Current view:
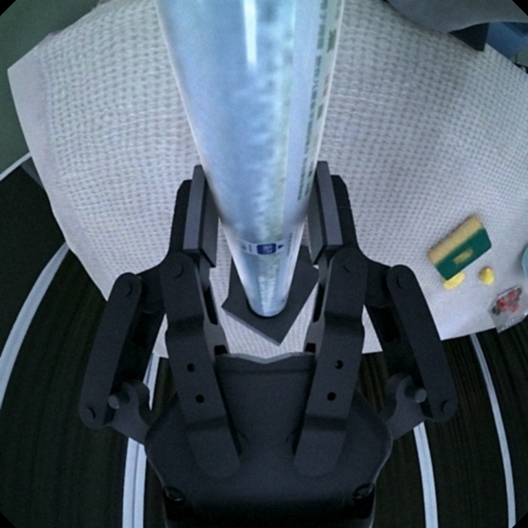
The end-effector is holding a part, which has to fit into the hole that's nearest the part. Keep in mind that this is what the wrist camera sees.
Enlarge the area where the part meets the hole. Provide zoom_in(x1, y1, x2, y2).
zoom_in(210, 220, 330, 340)
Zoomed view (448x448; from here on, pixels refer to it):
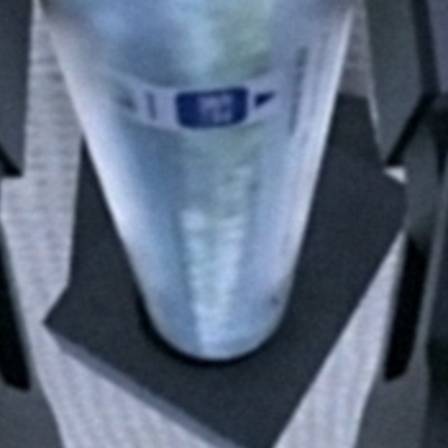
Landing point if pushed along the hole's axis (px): [216, 293]
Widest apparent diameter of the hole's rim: 151 px
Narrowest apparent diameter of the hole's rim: 145 px

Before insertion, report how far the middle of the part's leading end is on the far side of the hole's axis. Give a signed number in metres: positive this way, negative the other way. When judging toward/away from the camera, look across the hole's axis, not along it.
0.0001
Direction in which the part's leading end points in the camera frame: [0.03, 0.38, 0.92]

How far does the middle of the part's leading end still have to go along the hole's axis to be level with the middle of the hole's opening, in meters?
Hard to tell at this size: roughly 0.0000 to 0.0210 m. A closer look would help.
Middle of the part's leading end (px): [216, 290]

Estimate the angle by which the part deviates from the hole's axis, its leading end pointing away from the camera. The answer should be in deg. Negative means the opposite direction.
1
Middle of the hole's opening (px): [207, 293]
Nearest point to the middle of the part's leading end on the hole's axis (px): [207, 290]

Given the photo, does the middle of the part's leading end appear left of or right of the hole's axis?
Right

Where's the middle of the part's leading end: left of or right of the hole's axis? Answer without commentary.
Right
